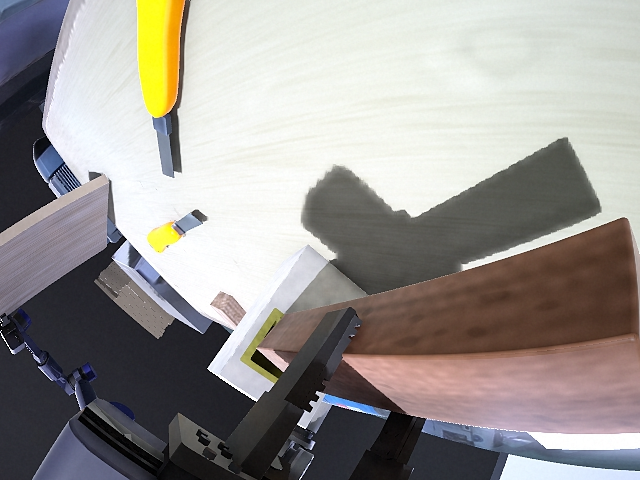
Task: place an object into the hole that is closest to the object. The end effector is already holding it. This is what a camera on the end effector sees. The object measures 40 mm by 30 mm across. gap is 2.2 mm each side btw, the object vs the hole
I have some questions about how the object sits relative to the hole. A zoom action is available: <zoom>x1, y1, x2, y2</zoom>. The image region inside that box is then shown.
<zoom>170, 160, 490, 480</zoom>
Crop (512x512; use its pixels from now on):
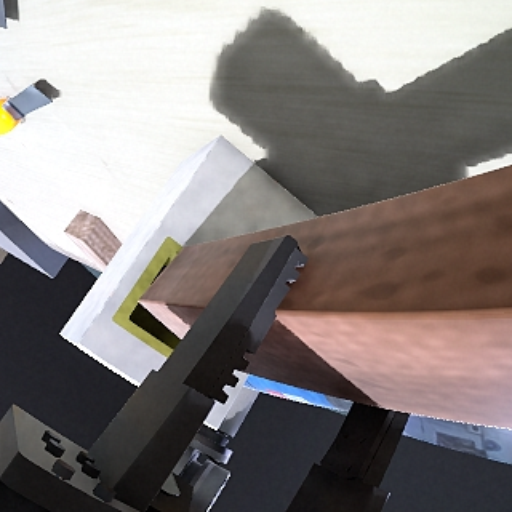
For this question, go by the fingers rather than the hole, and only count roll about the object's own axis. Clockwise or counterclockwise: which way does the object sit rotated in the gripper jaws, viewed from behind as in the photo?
Clockwise
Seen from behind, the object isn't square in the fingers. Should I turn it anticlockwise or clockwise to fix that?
anticlockwise
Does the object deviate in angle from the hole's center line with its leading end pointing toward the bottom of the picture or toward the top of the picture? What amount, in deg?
1° up
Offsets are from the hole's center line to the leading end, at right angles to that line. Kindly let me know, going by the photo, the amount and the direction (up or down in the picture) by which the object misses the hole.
Up, 4.1 mm
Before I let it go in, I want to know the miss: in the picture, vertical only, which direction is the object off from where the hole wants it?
Up
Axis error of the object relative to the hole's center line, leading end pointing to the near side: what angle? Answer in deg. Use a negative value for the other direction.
-1
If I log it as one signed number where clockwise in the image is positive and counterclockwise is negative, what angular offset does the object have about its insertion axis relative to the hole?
7°
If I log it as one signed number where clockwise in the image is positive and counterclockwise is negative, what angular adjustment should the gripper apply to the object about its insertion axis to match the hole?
-7°
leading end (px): x=195, y=305
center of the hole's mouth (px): x=192, y=314
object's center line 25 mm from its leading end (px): x=220, y=307
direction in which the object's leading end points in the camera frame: [-0.45, 0.28, 0.85]
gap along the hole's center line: 3.3 mm
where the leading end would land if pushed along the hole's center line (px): x=192, y=304
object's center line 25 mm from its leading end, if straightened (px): x=221, y=305
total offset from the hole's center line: 4.1 mm
